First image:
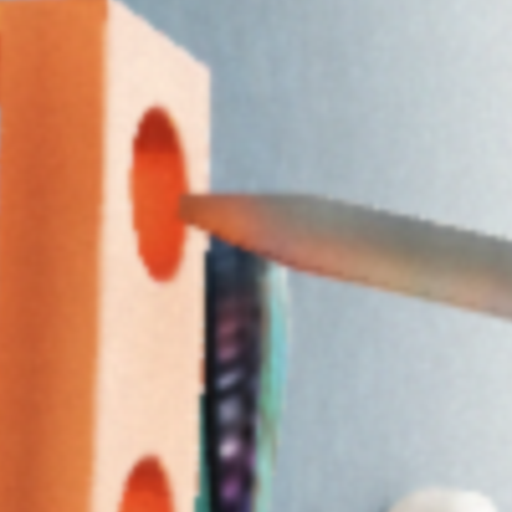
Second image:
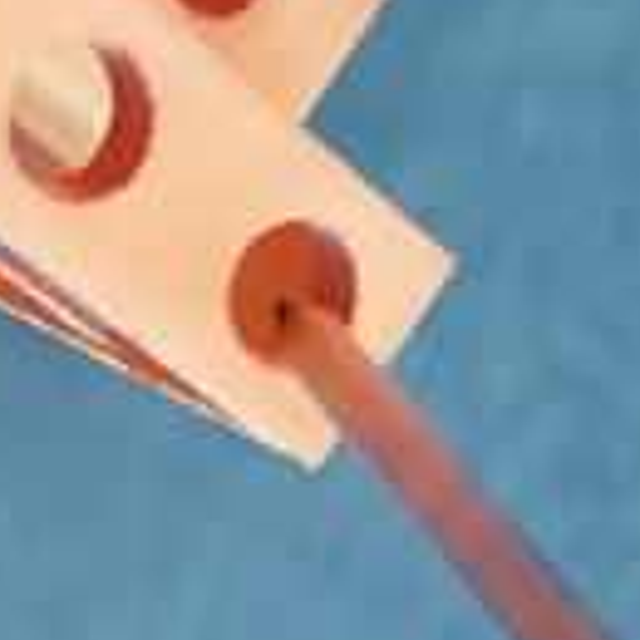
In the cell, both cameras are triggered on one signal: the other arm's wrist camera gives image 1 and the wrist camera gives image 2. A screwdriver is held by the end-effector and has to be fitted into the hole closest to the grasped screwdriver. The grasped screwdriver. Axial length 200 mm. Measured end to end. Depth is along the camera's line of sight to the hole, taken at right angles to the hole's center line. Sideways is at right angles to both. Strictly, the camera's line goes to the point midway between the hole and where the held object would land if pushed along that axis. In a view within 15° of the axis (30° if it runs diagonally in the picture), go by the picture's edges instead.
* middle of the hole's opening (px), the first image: (161, 194)
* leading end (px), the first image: (179, 206)
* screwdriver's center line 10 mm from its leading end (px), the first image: (316, 234)
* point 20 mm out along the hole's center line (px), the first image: (438, 200)
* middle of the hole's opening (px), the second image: (295, 295)
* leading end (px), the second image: (284, 310)
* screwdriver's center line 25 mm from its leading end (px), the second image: (366, 407)
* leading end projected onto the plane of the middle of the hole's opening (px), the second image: (280, 308)
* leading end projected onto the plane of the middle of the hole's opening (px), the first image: (169, 206)
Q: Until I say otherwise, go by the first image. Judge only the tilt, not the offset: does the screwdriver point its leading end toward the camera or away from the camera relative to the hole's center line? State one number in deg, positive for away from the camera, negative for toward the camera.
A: -10.6
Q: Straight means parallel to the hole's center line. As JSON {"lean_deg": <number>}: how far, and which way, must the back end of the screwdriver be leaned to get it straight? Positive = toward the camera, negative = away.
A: {"lean_deg": 10.6}
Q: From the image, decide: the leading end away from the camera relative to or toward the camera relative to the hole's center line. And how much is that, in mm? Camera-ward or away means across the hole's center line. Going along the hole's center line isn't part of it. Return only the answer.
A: 2 mm away
